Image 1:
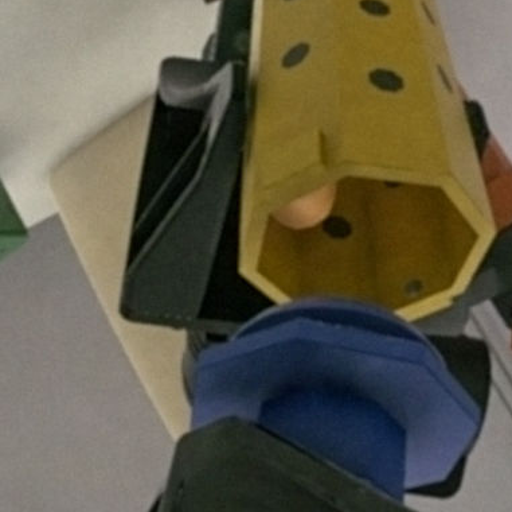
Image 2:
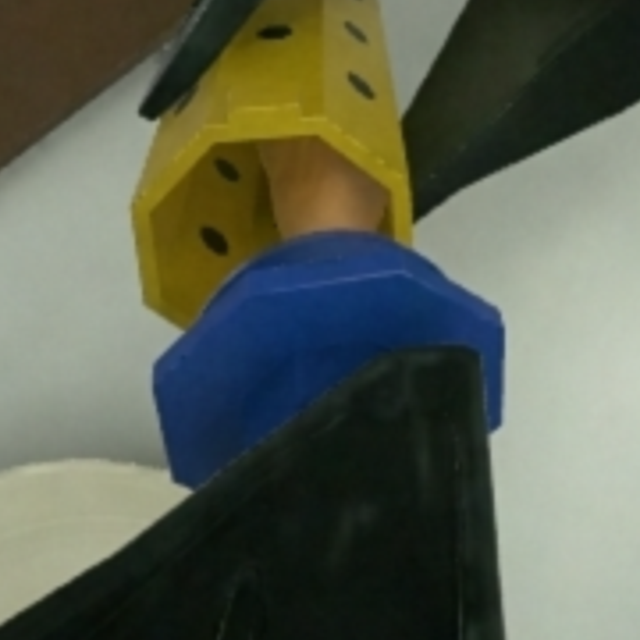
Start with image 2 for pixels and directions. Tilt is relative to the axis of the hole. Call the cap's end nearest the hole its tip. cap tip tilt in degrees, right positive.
-5
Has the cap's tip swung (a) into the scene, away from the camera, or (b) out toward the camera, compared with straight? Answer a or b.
b
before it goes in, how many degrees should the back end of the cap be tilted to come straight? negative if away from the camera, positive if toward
+10°
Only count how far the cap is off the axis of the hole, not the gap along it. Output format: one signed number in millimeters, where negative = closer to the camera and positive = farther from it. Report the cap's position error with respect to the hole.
-1.7
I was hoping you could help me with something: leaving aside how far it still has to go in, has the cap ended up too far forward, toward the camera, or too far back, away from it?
forward
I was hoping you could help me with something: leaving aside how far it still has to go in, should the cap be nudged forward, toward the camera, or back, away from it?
back
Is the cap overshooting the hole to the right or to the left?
right
